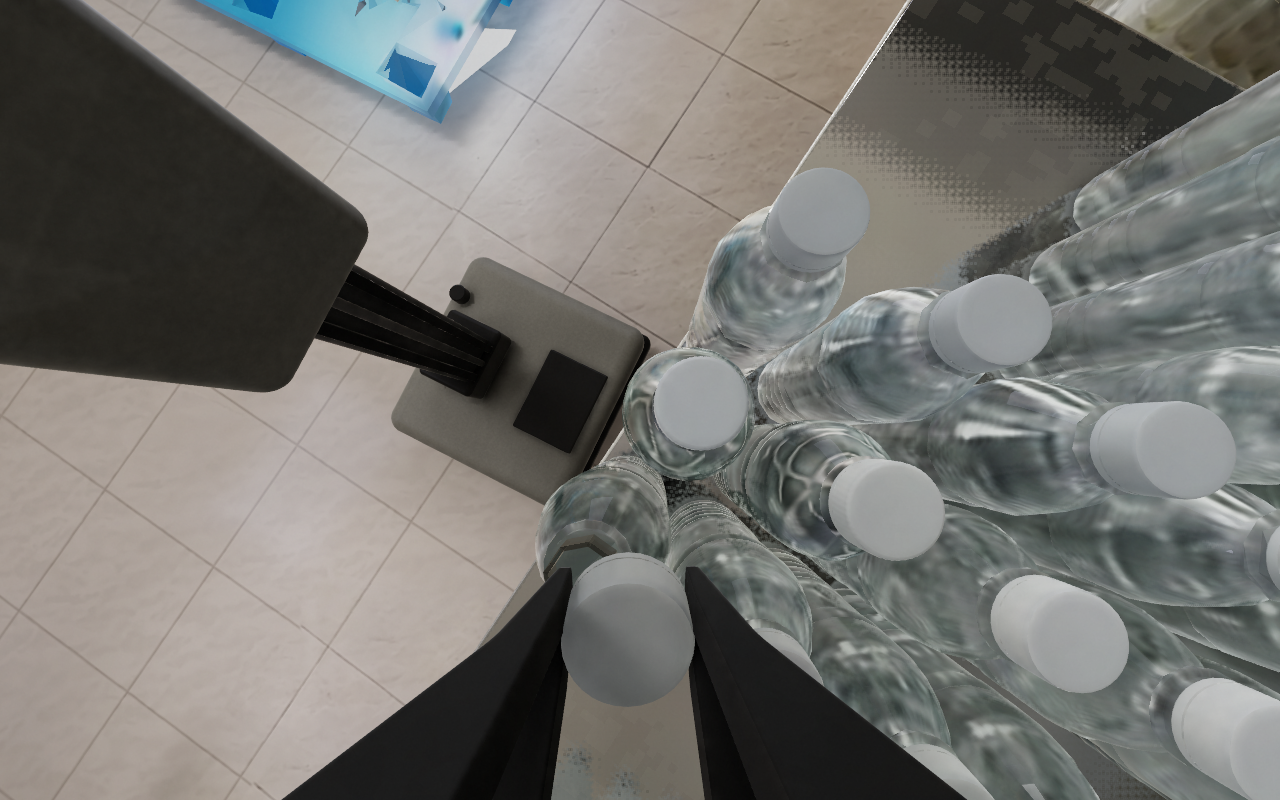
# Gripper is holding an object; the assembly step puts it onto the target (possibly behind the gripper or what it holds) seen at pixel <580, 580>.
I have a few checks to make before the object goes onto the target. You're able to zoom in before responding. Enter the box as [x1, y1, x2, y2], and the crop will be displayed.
[420, 420, 720, 720]
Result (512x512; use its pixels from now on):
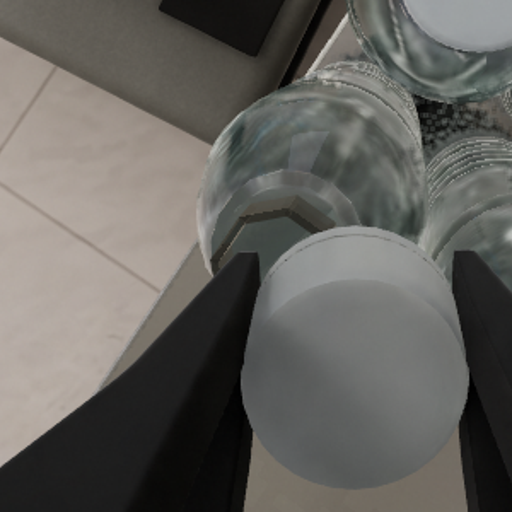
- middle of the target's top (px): (274,274)
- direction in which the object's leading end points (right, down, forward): [-0.03, -0.10, 0.99]
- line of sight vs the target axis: 19°
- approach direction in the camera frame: [0.04, 0.08, 1.00]
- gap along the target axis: 26.6 mm
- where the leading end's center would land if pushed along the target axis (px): (364,264)

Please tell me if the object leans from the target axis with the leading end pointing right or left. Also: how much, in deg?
left, 7°

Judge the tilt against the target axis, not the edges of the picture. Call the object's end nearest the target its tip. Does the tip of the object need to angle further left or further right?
Further right

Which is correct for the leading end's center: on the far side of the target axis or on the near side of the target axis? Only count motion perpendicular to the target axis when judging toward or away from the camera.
near side

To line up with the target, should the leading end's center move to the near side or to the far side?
far side

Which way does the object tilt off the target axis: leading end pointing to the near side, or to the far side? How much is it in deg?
near side, 9°
